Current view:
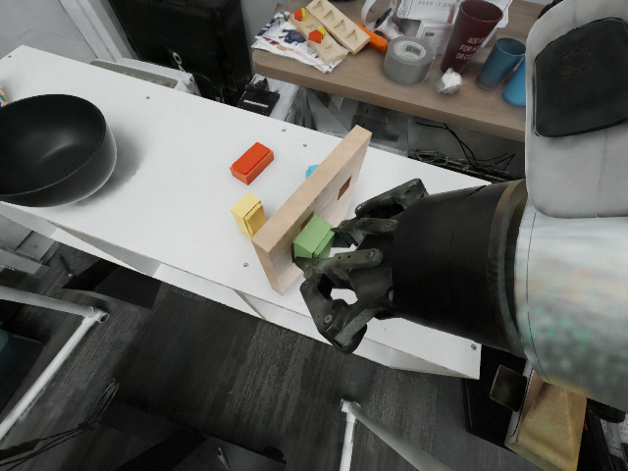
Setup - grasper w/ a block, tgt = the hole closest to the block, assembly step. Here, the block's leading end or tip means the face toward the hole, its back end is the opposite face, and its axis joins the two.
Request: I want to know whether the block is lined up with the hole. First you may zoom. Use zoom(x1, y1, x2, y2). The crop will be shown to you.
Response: zoom(250, 200, 350, 300)
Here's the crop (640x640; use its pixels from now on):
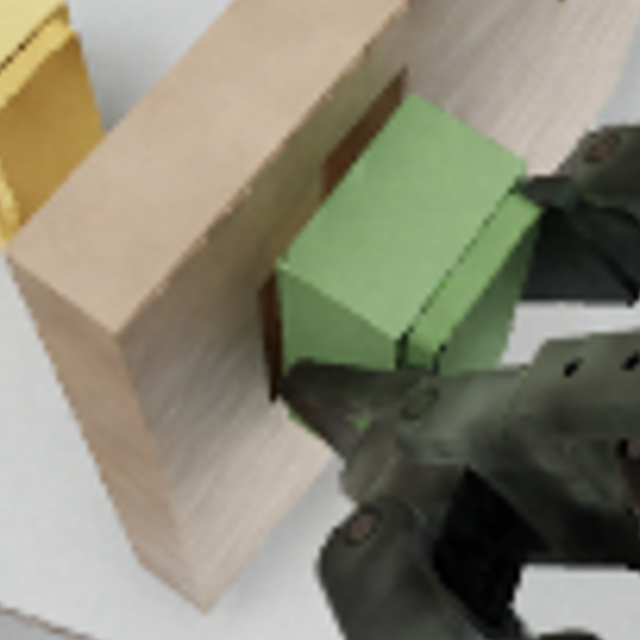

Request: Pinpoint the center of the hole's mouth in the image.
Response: (331, 251)

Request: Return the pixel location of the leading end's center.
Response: (344, 269)

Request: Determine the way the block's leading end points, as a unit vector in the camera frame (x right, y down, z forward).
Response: [-0.83, -0.52, 0.21]

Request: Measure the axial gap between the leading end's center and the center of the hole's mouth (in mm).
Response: 1.7

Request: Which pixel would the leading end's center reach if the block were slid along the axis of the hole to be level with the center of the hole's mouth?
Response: (335, 263)

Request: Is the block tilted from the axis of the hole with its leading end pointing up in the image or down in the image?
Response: Down

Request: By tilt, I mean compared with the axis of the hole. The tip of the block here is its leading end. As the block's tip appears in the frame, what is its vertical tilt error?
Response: Tip tilted down

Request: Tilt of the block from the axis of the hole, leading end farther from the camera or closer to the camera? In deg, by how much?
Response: 0°

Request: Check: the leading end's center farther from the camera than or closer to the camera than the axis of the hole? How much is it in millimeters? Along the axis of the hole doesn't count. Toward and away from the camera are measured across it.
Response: Hard to tell from this view: somewhere between 4.0 mm closer and 13.0 mm farther. A closer look or another angle would help.

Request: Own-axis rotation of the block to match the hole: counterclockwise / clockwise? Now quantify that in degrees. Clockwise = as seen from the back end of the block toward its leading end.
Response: 0°

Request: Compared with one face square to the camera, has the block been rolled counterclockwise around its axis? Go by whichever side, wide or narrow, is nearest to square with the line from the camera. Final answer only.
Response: No

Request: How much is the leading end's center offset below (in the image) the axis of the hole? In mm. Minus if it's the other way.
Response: 1.1
